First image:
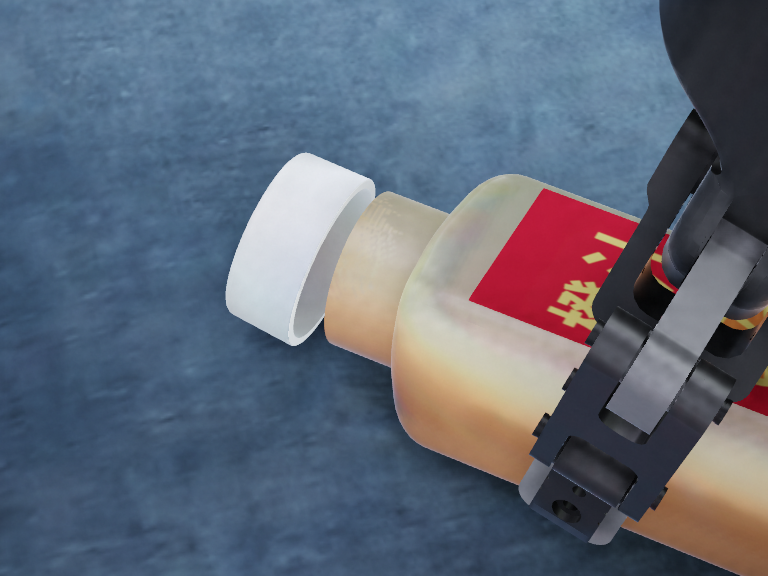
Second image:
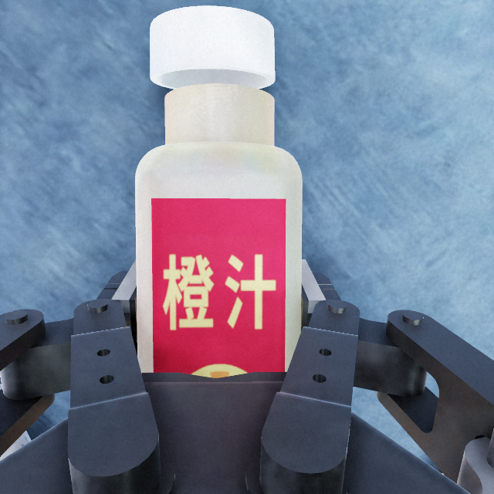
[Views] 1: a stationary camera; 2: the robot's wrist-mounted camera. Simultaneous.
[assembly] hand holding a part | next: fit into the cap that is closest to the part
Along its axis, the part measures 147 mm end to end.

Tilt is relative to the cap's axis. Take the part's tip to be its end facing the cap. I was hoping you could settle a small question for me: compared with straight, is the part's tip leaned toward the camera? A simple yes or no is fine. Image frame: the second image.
No

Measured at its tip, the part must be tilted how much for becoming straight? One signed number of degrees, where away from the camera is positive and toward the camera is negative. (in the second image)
-7.0°

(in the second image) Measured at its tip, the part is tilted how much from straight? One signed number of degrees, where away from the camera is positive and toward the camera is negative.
+7.0°

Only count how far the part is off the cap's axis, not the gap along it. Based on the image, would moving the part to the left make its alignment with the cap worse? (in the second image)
No

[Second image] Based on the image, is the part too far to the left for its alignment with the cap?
No

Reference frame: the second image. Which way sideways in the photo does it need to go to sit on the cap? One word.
left
